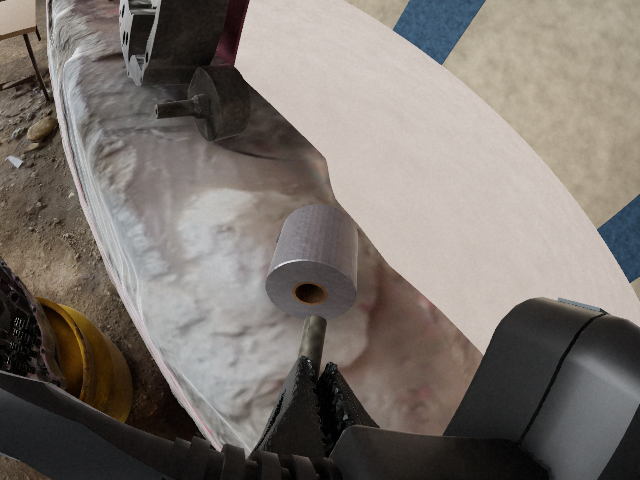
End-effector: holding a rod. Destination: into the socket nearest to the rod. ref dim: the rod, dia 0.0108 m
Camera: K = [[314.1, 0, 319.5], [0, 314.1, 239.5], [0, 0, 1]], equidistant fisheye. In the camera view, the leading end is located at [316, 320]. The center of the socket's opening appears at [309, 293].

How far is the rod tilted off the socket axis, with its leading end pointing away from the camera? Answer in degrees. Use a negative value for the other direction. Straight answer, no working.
-4

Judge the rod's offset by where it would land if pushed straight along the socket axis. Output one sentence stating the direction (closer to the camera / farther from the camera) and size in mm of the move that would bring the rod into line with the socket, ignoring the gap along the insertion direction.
Move it 2 mm closer to the camera.

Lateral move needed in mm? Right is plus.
-5 mm

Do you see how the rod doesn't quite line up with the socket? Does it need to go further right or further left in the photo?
It needs to go further left.

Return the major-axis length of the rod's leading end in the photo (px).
22 px

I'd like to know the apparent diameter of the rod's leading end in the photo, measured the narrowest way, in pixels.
12 px

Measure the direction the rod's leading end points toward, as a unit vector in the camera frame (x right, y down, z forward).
[0.14, -0.68, 0.72]

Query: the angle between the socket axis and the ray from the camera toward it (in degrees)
50°

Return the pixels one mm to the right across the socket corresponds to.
1.9

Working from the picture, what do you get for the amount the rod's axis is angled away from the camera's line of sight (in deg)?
58°

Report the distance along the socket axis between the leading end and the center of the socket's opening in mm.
14 mm

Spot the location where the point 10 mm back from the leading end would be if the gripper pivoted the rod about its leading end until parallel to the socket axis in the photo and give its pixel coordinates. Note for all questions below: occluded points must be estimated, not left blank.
[313, 337]
